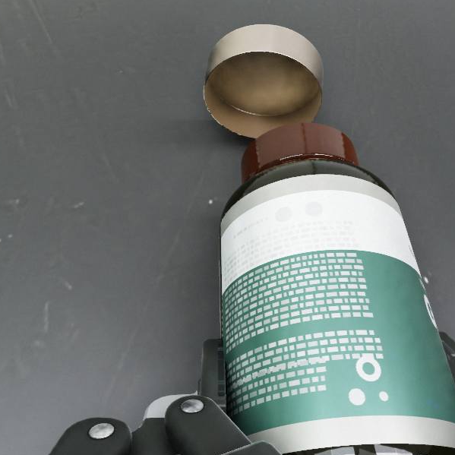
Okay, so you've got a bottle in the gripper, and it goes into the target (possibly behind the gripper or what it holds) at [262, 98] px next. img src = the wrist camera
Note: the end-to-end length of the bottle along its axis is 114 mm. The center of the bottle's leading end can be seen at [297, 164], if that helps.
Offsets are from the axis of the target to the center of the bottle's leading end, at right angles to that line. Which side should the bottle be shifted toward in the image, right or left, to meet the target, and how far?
Left, 16.7 mm
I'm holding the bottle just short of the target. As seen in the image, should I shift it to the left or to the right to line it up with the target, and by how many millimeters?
To the left, 16.7 mm
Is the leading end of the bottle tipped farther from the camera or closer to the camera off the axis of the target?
Farther
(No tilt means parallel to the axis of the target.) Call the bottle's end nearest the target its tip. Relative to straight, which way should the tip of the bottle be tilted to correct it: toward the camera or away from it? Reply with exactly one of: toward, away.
toward
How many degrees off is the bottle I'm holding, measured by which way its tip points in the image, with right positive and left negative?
-8°
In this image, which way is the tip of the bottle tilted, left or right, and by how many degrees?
Left, 8 degrees
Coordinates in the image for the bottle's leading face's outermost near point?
[302, 122]
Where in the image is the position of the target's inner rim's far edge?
[261, 138]
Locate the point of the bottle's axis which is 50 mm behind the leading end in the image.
[315, 277]
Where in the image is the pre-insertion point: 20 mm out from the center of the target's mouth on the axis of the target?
[258, 131]
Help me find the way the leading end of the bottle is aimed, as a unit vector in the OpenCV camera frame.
[-0.03, -0.75, 0.66]
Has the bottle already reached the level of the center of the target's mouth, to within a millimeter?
No
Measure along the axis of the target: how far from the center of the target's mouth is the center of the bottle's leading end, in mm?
35.9 mm
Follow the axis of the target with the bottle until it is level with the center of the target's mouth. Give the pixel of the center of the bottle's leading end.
[299, 101]
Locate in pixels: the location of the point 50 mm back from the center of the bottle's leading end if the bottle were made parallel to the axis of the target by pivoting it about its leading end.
[294, 279]
